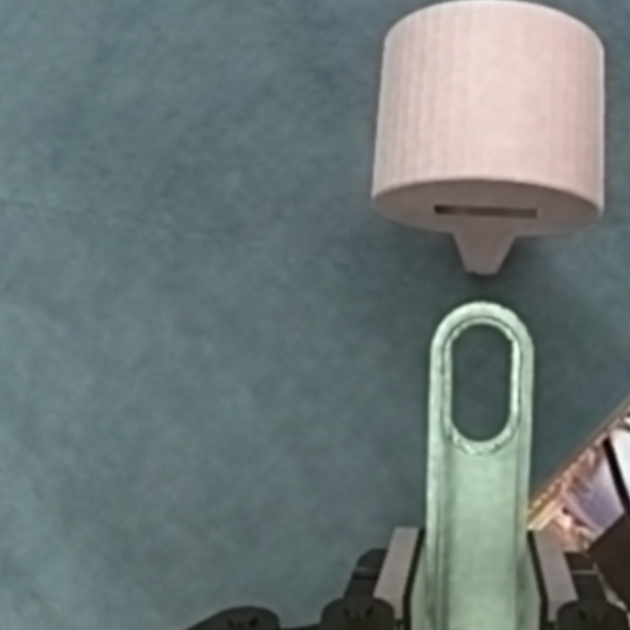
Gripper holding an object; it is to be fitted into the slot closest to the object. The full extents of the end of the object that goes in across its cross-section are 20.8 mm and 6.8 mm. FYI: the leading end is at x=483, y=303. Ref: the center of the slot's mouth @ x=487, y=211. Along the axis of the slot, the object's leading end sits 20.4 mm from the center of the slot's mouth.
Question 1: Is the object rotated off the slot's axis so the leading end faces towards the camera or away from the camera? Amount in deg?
Towards, 10.3°
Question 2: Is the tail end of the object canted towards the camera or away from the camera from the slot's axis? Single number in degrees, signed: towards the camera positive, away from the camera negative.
-10.3
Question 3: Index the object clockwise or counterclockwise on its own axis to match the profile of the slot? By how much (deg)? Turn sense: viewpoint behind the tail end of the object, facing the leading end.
Clockwise, 0.2°
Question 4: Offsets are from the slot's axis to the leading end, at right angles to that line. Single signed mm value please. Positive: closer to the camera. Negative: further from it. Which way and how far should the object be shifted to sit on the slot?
-6
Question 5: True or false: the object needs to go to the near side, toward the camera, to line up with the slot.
False
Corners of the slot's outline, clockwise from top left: x=433, y=204, x=541, y=209, x=537, y=219, x=435, y=214
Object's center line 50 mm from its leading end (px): x=475, y=538
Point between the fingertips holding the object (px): x=474, y=582
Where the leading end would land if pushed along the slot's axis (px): x=487, y=204
